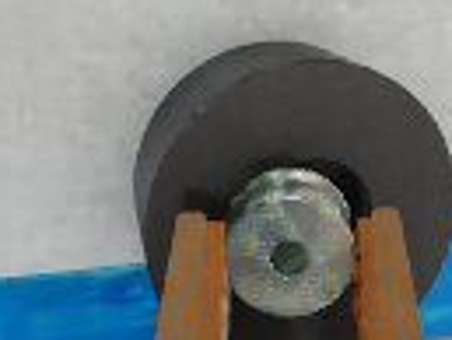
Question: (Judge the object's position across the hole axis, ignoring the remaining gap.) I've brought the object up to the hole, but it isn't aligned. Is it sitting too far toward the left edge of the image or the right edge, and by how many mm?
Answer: The left edge, 9 mm
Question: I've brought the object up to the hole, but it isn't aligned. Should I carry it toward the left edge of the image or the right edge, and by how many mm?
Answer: The right edge, 9 mm
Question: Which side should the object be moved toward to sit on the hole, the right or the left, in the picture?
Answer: right
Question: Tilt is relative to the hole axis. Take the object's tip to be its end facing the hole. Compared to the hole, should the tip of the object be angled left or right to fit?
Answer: Left.
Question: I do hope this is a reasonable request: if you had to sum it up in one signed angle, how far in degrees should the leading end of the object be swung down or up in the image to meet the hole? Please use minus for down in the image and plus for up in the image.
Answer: -7°
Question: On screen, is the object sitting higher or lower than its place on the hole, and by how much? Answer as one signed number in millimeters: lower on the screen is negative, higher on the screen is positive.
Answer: +7 mm
